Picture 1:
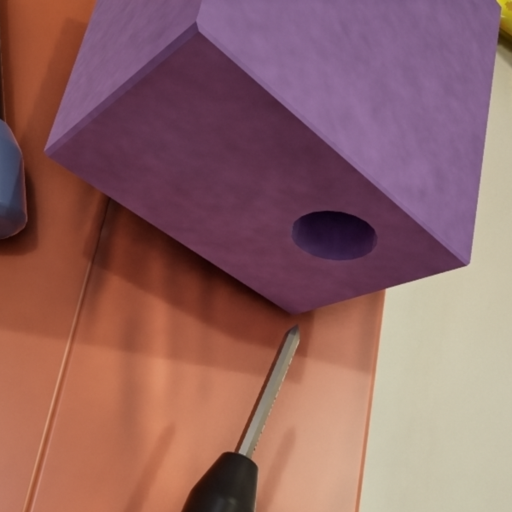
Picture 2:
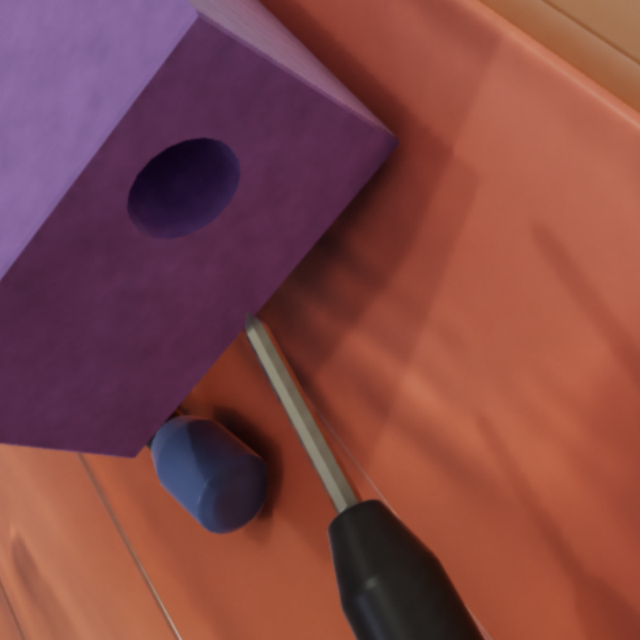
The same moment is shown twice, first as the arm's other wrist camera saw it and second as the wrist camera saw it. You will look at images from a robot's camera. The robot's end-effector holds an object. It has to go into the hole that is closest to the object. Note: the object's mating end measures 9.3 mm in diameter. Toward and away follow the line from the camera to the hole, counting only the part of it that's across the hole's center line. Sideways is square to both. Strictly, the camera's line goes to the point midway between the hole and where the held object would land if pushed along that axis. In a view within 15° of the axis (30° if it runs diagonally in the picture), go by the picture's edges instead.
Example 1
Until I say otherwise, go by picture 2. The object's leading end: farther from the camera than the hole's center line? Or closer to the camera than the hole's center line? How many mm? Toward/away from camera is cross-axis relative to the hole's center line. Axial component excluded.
Farther, 1.9 mm
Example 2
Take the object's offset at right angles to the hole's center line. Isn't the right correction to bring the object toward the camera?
Yes
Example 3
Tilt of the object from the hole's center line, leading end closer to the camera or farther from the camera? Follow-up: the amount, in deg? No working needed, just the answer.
Closer, 8 degrees
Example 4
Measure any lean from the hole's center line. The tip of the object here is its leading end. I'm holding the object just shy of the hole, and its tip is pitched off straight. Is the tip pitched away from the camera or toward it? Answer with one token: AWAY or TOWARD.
TOWARD
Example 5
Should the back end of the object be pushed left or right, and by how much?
Right, 7°
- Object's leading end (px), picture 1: (297, 323)
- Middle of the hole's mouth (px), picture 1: (333, 236)
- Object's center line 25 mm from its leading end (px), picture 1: (233, 477)
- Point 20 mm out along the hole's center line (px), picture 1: (310, 355)
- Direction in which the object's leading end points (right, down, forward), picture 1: [0.40, -0.86, 0.32]
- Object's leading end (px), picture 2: (246, 311)
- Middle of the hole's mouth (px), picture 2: (185, 190)
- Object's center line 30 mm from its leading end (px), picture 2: (395, 594)
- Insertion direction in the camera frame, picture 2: [-0.52, -0.62, 0.58]
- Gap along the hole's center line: 16.0 mm
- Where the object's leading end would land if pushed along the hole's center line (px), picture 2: (174, 212)
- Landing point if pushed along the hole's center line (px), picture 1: (316, 229)
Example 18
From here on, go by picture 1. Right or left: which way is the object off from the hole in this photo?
It's off to the left.
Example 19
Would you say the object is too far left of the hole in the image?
Yes
